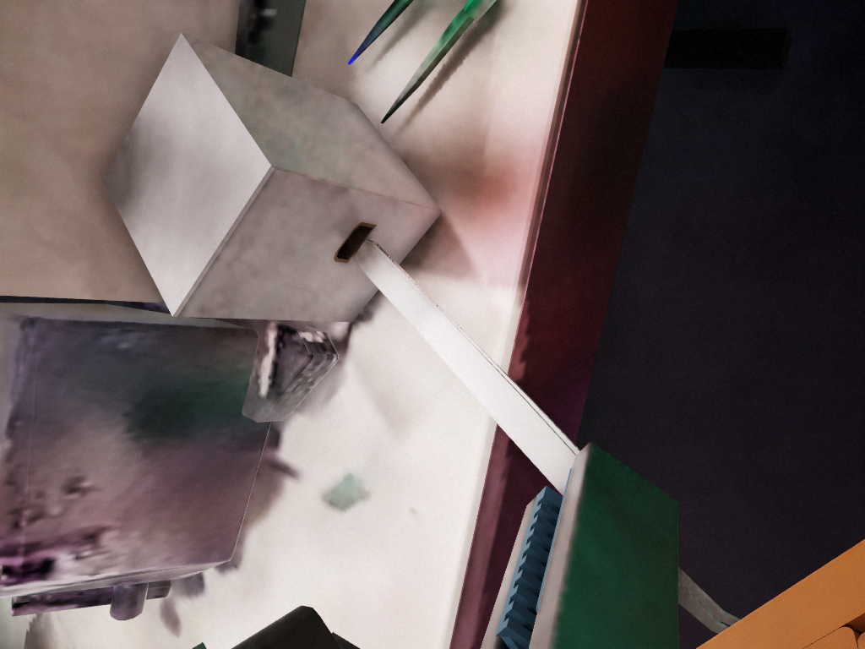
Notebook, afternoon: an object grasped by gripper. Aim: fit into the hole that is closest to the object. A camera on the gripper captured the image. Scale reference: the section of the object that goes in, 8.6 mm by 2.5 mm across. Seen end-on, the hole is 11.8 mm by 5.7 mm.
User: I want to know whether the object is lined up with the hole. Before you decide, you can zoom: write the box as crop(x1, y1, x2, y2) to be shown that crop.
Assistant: crop(300, 170, 450, 320)
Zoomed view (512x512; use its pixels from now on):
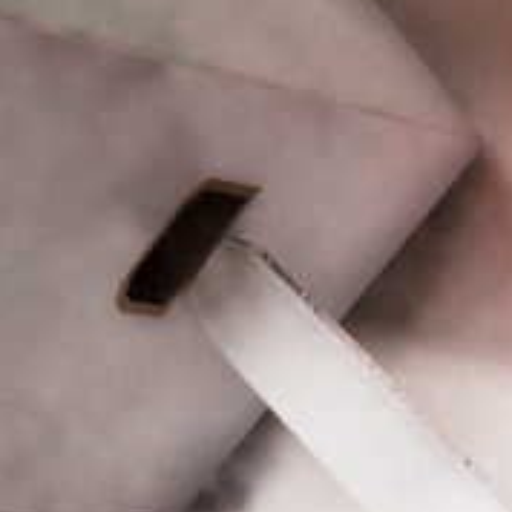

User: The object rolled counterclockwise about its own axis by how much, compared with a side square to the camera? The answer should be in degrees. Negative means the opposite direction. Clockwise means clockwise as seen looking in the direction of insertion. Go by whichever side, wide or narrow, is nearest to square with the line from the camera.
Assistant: 24

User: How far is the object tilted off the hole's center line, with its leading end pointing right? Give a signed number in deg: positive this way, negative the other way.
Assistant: -8

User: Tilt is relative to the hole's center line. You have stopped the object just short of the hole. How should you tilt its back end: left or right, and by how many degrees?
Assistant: Left, 8°

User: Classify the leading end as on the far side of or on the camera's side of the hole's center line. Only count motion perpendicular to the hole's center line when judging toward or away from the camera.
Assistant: Far side

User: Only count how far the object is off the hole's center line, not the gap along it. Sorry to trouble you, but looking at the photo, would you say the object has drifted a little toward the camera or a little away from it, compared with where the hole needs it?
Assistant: away
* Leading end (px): (208, 267)
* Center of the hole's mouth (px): (180, 248)
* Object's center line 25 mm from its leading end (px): (414, 482)
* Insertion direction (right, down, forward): [-0.53, -0.74, 0.41]
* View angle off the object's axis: 63°
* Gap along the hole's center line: 0.5 mm
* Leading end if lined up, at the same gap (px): (184, 253)
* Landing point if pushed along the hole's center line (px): (205, 262)
